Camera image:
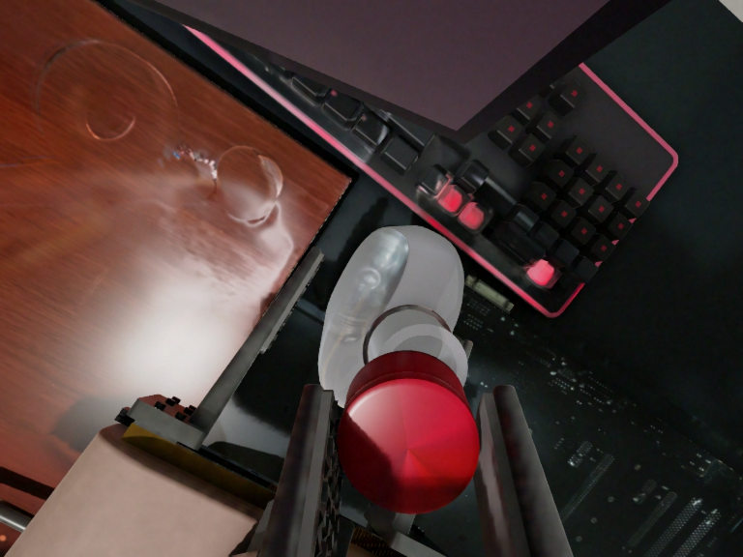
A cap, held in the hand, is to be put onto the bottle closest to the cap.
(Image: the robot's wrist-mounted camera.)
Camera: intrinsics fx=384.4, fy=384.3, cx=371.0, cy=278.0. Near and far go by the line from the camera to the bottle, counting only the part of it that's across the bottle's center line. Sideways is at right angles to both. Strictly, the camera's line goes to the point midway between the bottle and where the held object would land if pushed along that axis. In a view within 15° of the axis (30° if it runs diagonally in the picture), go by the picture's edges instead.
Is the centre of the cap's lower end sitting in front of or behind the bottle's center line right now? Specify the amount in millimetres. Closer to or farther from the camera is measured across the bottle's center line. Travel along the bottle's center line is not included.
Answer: 4.5 mm behind
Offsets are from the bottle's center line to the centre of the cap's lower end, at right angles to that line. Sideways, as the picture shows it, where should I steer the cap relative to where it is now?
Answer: Further right
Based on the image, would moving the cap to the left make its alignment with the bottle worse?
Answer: Yes
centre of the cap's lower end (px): (406,409)
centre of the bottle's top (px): (421,370)
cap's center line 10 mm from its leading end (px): (407,429)
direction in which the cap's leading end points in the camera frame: [0.07, -0.12, 0.99]
